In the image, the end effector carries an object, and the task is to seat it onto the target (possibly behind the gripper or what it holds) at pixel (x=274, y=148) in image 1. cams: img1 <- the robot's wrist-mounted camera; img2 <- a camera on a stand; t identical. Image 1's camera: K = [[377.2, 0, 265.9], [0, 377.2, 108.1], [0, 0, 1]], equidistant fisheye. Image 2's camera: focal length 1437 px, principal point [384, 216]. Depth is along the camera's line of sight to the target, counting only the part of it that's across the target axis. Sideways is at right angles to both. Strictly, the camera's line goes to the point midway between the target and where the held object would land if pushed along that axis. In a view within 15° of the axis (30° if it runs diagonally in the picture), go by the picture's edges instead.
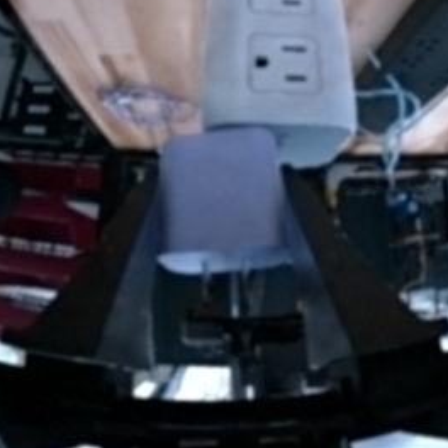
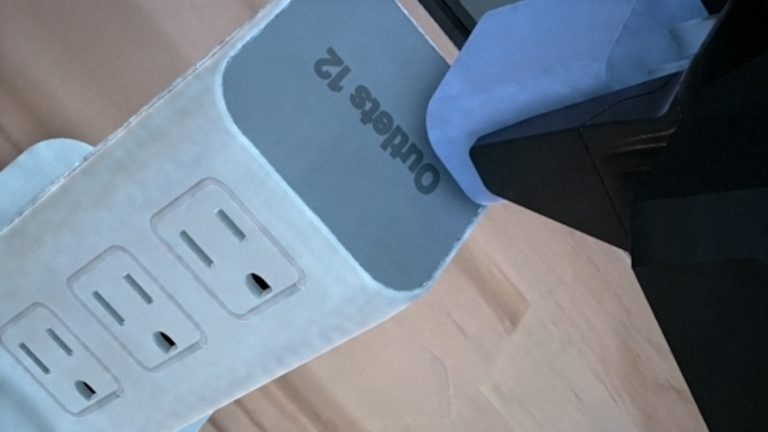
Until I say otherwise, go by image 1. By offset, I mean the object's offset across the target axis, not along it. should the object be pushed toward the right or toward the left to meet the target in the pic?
toward the right
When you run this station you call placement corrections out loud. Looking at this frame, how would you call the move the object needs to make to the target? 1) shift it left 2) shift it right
2
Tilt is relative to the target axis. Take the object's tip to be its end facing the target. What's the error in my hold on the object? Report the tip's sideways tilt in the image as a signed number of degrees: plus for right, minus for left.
-4°
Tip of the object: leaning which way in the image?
Left
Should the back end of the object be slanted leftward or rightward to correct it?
It should be slanted leftward.
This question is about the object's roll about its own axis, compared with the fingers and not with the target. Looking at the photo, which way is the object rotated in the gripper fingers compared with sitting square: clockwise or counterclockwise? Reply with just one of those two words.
counterclockwise
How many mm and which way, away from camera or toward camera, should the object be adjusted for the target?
16.1 mm away from the camera.
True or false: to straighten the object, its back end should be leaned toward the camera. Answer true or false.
false
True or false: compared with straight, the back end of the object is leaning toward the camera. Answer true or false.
true
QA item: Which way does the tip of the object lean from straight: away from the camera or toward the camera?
The tip leans 14° away from the camera.
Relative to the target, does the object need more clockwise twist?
Yes.
